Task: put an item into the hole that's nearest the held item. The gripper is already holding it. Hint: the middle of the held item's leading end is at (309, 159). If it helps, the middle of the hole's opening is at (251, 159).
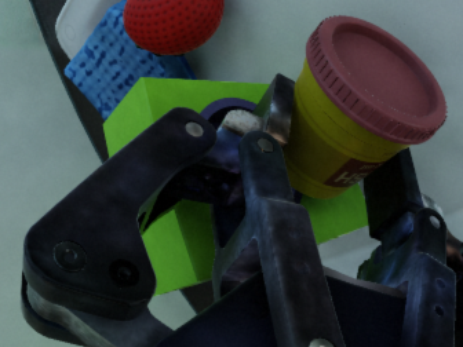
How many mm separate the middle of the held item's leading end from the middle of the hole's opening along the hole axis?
6 mm
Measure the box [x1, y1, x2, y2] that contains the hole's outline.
[200, 106, 297, 216]
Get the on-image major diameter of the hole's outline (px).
119
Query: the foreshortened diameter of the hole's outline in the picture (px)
85
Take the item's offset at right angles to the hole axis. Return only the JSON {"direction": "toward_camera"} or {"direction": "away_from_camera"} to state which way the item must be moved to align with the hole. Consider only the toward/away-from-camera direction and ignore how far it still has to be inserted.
{"direction": "toward_camera"}
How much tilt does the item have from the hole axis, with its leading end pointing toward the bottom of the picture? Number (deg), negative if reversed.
15
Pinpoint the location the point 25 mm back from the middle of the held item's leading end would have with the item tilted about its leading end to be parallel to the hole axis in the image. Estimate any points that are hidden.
(357, 131)
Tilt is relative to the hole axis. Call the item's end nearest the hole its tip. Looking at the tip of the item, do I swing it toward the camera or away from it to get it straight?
Toward
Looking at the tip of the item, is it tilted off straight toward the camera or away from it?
Away
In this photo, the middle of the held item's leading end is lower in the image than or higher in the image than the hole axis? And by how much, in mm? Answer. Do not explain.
11 mm lower
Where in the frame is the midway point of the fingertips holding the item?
(333, 121)
